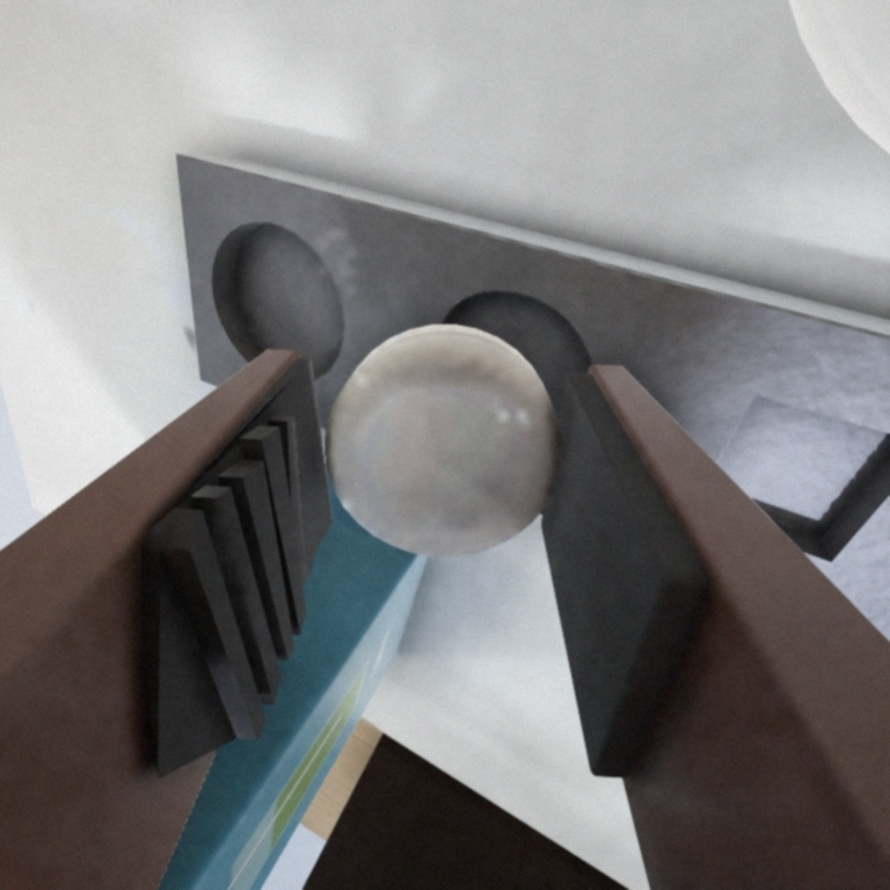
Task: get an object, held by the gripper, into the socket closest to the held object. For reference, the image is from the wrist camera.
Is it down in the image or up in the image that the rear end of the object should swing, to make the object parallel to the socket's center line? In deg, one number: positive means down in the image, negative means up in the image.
5

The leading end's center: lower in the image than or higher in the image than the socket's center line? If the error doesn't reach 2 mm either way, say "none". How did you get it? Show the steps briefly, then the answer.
Leading end at [445, 429], socket at [500, 384]
Gap along the axis ≈ 29.1 mm
Pushed straight in, it lands at [499, 369]
Its miss has a component of 14.3 px up in the image
Scale that way ≈ 4.67 px/mm
Offset = 14.3 / 4.67 = 3.1 mm
Answer: Higher

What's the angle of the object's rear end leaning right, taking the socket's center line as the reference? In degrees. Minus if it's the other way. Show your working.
Leading end at [445, 429]
10 mm back along its center line: [442, 457]
If it were straight, that would be at [417, 460]
The difference has a component of 23.9 px right
At about 6.98 px/mm, that's 23.9 / 6.98 = 3.4 mm
Its rear end leans asin(3.4 / 10) = 20° that way, so its leading end points left
Answer: 20

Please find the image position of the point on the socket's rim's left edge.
[418, 372]

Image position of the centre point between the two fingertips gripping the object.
[440, 449]

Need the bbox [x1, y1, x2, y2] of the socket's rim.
[418, 291, 593, 463]

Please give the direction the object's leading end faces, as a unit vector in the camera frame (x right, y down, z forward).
[0.03, -0.40, 0.91]

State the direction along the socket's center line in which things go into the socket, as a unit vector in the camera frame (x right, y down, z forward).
[0.38, -0.44, 0.81]
